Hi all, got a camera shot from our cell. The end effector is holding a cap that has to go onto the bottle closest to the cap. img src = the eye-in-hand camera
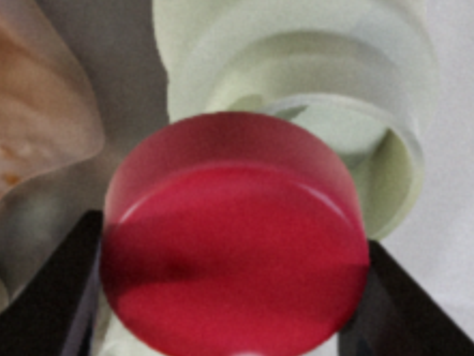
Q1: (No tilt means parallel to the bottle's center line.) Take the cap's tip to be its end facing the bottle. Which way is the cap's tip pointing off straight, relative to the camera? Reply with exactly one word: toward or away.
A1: away

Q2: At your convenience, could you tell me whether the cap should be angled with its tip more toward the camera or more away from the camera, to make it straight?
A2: Toward

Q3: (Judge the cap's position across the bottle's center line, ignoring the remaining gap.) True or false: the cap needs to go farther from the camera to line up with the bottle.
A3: False

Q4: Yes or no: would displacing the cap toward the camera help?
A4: Yes

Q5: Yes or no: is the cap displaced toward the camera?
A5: No

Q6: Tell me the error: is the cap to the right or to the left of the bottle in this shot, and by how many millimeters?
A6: To the left, 12.8 millimeters

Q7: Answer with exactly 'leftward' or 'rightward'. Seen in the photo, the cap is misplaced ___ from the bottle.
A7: leftward
